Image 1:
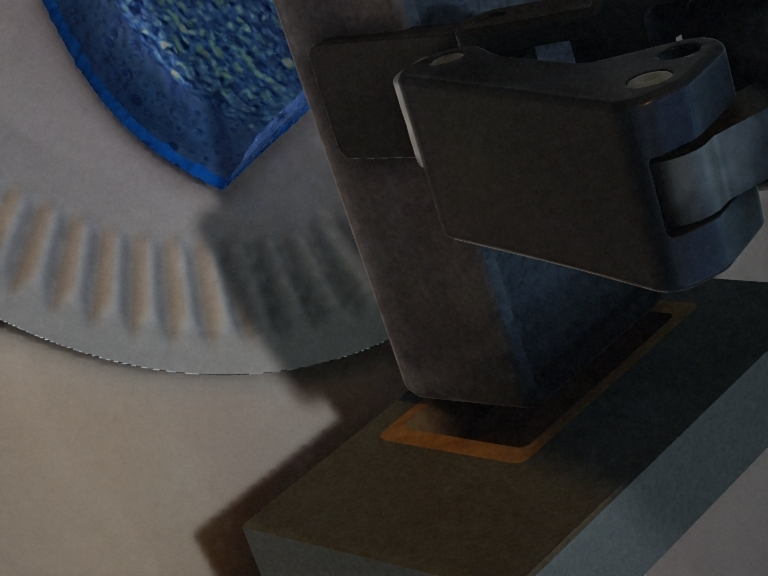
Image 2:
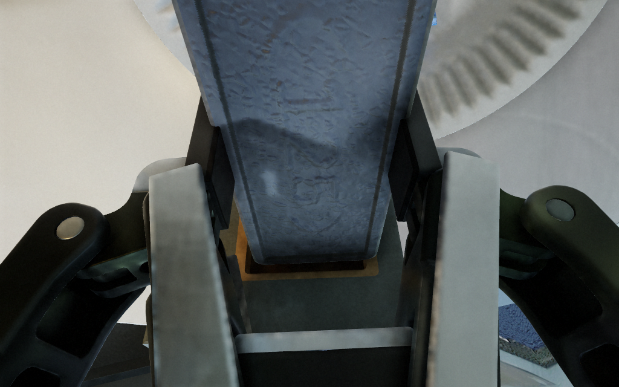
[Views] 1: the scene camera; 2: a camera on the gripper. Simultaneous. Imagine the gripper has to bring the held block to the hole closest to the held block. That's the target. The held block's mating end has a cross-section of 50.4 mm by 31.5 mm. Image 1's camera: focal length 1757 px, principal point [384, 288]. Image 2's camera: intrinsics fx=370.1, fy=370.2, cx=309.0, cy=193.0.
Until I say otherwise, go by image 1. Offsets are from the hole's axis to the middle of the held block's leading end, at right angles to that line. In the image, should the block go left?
Yes
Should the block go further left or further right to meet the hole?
left
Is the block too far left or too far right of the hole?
right
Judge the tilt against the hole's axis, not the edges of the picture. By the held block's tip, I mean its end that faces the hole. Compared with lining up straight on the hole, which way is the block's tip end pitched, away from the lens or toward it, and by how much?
Toward the lens, 1.8°
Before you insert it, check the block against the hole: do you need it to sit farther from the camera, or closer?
Closer
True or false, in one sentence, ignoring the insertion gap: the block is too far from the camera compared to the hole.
True, it is too far from the camera.
